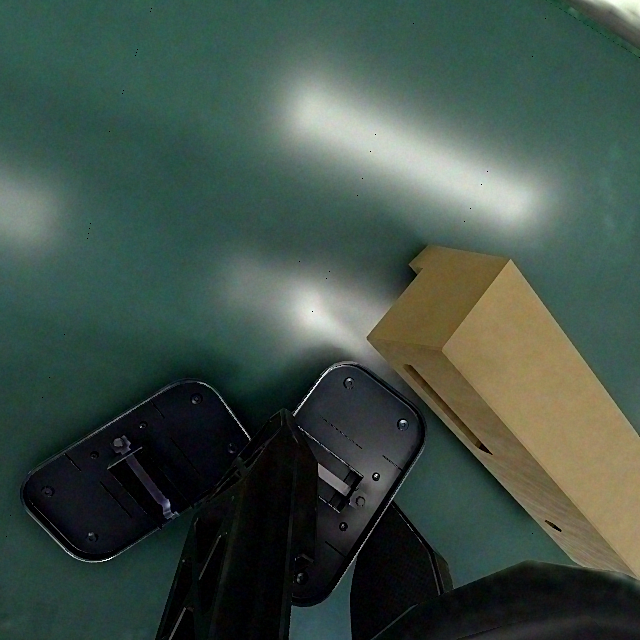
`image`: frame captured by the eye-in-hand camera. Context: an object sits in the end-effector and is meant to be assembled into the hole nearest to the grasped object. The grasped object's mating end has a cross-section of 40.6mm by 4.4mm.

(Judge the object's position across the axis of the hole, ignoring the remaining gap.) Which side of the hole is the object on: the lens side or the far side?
the far side
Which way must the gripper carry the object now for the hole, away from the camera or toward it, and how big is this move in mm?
Toward the camera, 8.9 mm.
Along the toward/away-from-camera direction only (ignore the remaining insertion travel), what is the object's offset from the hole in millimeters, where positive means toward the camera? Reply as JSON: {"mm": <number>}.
{"mm": -8.9}
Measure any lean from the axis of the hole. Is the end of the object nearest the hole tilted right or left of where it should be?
left
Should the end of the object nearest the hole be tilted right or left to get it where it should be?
right
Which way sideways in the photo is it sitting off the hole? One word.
left
